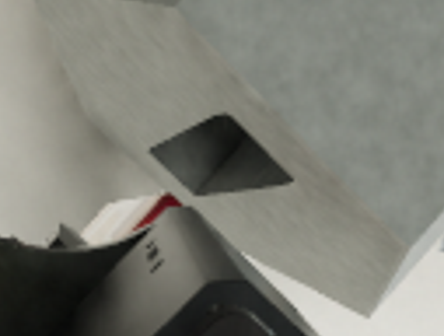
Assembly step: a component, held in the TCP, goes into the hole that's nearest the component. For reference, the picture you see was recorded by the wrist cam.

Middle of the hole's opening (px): [207, 163]
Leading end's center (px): [156, 217]
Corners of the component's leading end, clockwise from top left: [110, 201], [169, 188], [222, 240], [147, 235]
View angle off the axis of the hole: 75°
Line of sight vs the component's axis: 80°
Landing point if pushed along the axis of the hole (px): [202, 164]

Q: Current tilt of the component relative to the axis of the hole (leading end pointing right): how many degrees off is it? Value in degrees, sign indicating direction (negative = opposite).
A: 0

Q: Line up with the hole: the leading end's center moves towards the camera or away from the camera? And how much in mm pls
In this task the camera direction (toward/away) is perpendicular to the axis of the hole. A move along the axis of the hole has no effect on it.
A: Hard to tell from this view: probably between 8.0 mm towards and 7.0 mm away. I'd look again from closer, or from another side.

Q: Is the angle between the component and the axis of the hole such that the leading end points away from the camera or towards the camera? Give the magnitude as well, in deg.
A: 1° away
